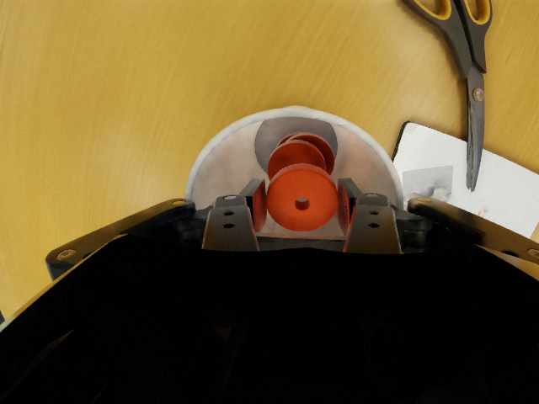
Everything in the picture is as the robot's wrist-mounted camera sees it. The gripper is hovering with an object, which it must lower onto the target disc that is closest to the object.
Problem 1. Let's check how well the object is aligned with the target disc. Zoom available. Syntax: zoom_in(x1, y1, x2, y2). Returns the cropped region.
zoom_in(230, 120, 360, 250)
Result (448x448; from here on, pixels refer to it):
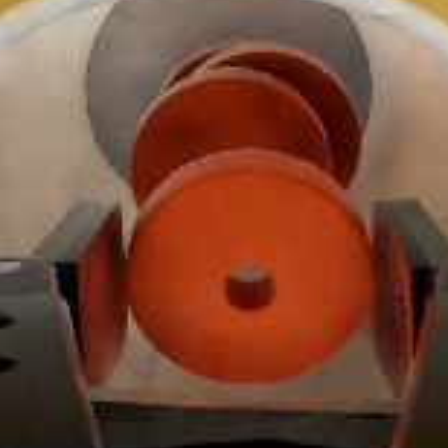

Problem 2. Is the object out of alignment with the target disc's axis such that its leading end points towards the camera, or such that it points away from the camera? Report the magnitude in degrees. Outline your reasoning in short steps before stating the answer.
If it were straight, the object would be seen about 26° from end-on
It's seen about 30° from end-on
Its tail end leans 30 - 26 = 4° away from the camera, so its leading end points towards the camera
=> 4° towards

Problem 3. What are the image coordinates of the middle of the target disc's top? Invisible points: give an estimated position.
[231, 179]

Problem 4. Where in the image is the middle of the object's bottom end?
[249, 256]

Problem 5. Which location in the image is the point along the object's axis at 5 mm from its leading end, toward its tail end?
[249, 272]

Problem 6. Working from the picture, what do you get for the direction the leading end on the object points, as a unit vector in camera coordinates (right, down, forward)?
[0.09, -0.52, 0.85]

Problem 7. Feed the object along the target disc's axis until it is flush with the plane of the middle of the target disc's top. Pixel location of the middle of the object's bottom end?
[248, 188]

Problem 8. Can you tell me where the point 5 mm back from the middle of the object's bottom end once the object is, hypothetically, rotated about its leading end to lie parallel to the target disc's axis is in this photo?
[249, 271]
